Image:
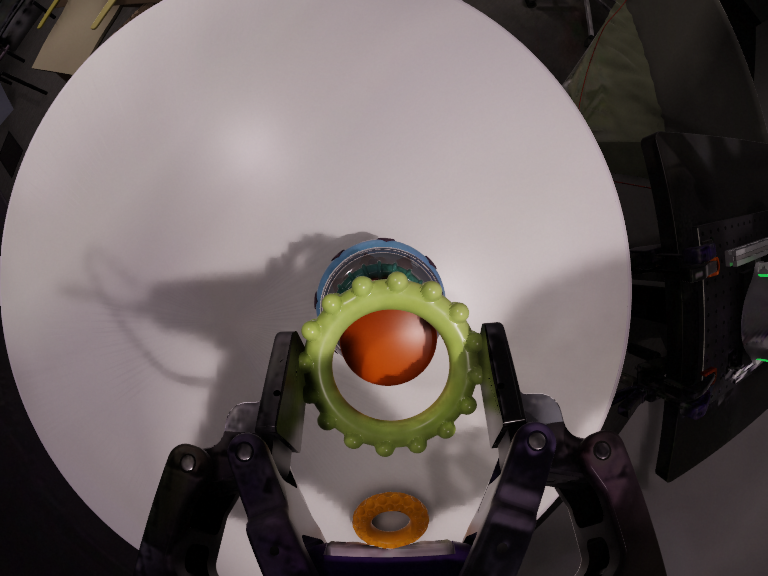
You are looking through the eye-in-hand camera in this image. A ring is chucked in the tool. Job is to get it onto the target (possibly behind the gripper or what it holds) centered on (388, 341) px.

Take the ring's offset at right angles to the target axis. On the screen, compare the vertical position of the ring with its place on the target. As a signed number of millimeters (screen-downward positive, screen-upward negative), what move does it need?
-5.8 mm

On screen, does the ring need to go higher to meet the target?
Yes

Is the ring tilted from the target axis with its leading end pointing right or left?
right

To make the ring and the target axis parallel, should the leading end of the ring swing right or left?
left

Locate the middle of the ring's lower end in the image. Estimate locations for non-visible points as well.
[391, 362]

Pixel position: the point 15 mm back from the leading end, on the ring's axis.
[390, 374]

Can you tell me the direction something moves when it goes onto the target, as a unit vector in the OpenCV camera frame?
[-0.03, -0.07, 1.00]

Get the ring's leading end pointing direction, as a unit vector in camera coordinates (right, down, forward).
[0.03, -0.04, 1.00]

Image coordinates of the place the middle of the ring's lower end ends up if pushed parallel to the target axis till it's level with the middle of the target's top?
[389, 355]

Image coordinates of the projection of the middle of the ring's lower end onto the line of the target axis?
[390, 347]
